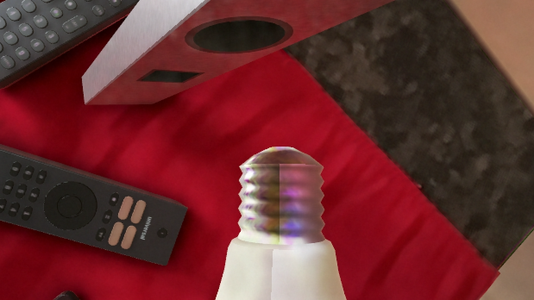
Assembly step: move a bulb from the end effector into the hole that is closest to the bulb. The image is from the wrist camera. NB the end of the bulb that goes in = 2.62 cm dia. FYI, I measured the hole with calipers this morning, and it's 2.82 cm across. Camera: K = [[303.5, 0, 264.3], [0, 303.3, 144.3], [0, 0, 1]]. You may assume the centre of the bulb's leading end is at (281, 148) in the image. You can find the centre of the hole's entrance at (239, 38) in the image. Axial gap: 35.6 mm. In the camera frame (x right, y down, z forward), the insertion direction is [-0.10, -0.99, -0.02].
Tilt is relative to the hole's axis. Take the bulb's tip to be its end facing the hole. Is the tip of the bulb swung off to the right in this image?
Yes.
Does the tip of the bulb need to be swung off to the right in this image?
No.
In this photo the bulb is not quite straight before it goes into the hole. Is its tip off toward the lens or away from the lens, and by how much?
Away from the lens, 11°
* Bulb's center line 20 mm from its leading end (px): (281, 213)
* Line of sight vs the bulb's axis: 82 degrees
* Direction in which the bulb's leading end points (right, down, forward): [0.01, -0.99, 0.16]
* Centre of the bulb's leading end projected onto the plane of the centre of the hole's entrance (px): (270, 36)
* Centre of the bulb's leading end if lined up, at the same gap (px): (251, 151)
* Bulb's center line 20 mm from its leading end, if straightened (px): (287, 210)
